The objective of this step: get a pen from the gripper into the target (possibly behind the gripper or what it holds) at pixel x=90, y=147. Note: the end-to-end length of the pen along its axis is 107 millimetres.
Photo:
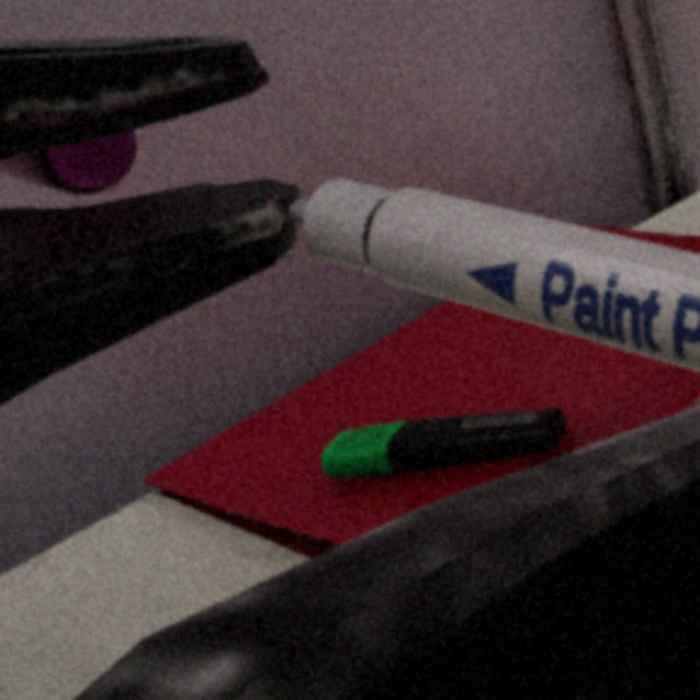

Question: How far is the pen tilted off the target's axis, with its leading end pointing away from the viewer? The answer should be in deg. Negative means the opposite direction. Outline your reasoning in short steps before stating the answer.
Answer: If it were straight, the pen would be seen about 31° from end-on
It's seen about 44° from end-on
Its back end leans 44 - 31 = 13° away from the viewer, so its leading end points toward the viewer
So: -13
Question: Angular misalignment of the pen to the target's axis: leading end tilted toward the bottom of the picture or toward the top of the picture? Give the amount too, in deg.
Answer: 2° up
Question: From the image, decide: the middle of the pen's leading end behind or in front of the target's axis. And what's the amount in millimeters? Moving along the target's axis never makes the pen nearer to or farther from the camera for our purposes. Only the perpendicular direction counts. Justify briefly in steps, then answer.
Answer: Leading end at (293, 208), target at (90, 147)
Gap along the axis ≈ 29.7 mm
Pushed straight in, it lands at (155, 178)
Its miss has a component of 70.3 px away from the viewer
Scale that way ≈ 9.16 px/mm
Offset = 70.3 / 9.16 = 7.7 mm
So: 7.7 mm behind
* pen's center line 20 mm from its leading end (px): (450, 249)
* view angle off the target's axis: 22°
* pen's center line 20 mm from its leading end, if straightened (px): (415, 234)
